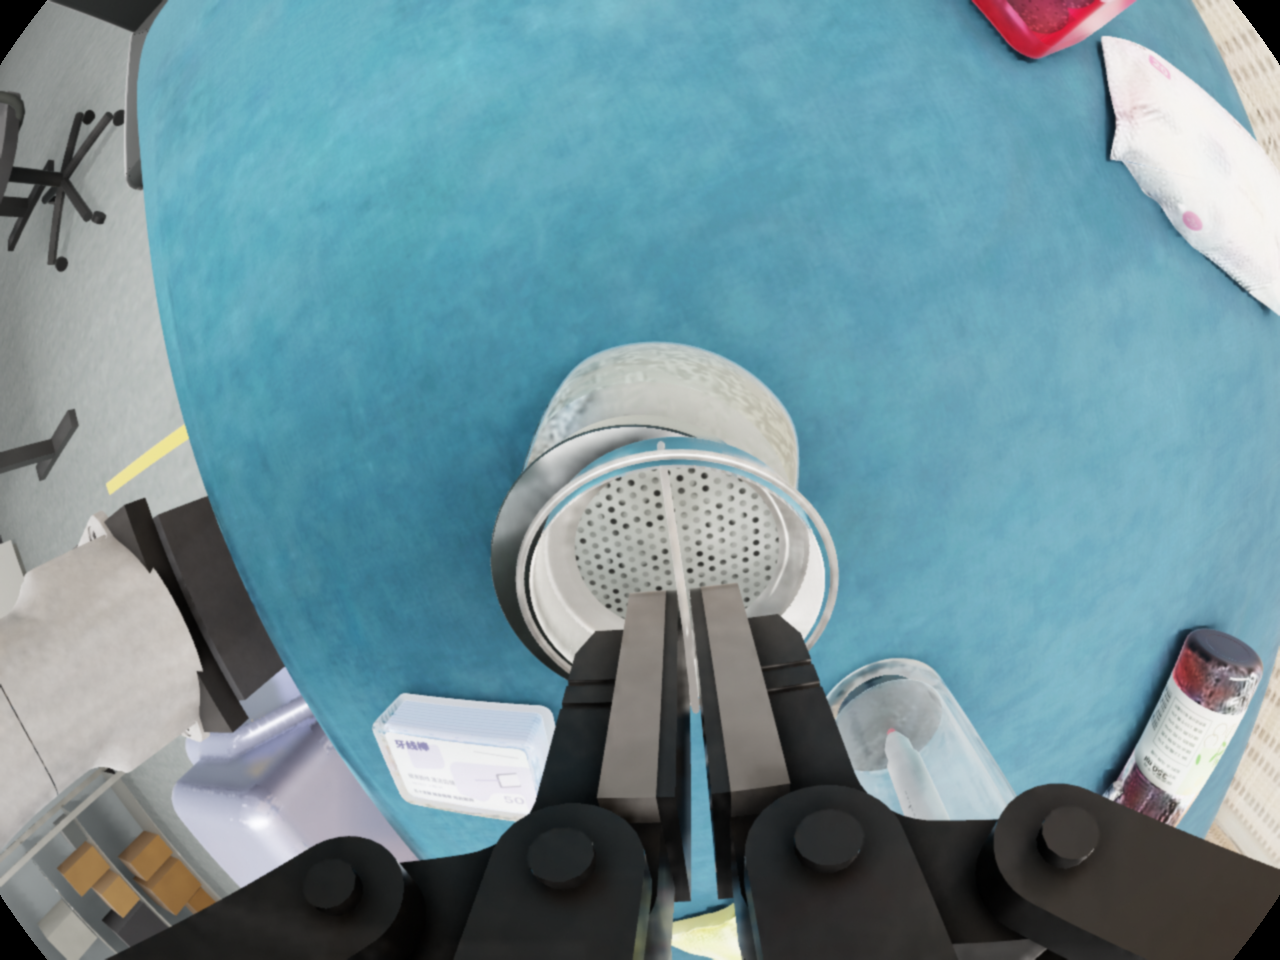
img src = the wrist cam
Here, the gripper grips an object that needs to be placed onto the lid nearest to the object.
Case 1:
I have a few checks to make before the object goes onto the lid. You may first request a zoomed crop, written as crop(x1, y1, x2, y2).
crop(240, 50, 1010, 820)
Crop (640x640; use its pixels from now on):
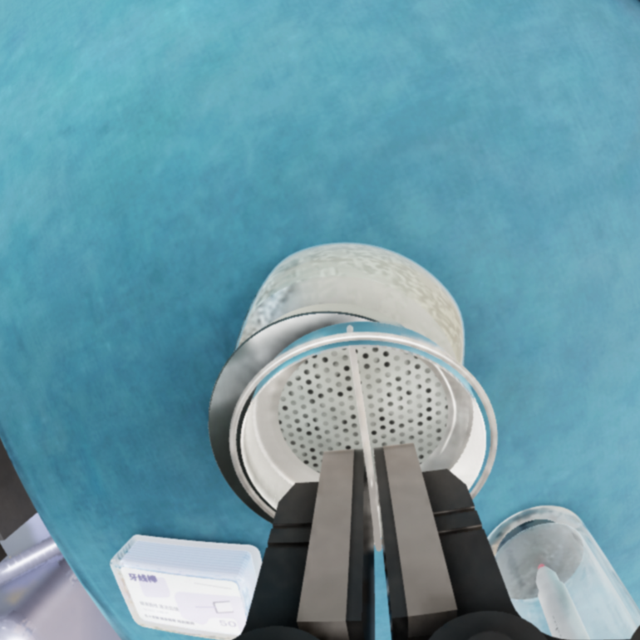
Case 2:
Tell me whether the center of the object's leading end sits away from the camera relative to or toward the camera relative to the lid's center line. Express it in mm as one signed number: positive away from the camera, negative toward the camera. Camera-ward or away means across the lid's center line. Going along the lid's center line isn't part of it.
-12.0
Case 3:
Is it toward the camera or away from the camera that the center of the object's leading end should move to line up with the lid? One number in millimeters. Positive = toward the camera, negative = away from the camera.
-12.0
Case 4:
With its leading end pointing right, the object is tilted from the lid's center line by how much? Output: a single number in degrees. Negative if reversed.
-4.5
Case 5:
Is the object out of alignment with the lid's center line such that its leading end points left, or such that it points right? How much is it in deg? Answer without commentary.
4.5° left
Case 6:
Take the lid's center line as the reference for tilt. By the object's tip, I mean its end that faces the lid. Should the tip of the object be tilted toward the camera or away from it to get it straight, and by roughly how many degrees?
Away from the camera, 12.1°
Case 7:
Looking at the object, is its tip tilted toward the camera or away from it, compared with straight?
toward
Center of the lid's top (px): (328, 439)
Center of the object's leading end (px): (363, 419)
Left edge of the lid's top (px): (207, 413)
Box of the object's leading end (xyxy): [260, 322, 465, 493]
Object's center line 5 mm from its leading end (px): (363, 433)
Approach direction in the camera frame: [0.10, -0.23, 0.97]
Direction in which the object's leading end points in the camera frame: [0.05, -0.44, 0.90]
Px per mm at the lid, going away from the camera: 3.6
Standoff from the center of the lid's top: 12.7 mm
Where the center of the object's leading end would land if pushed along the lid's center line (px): (364, 399)
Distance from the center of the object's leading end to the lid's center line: 13.8 mm
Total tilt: 12.9°
